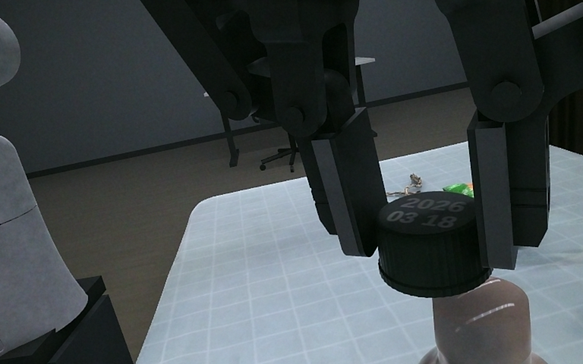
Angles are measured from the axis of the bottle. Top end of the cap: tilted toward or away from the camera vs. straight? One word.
toward

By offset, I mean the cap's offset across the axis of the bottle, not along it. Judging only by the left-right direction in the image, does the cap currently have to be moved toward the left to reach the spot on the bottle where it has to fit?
No

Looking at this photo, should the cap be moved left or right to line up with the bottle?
It should be moved right.

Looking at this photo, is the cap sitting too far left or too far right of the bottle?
It's sitting too far left.
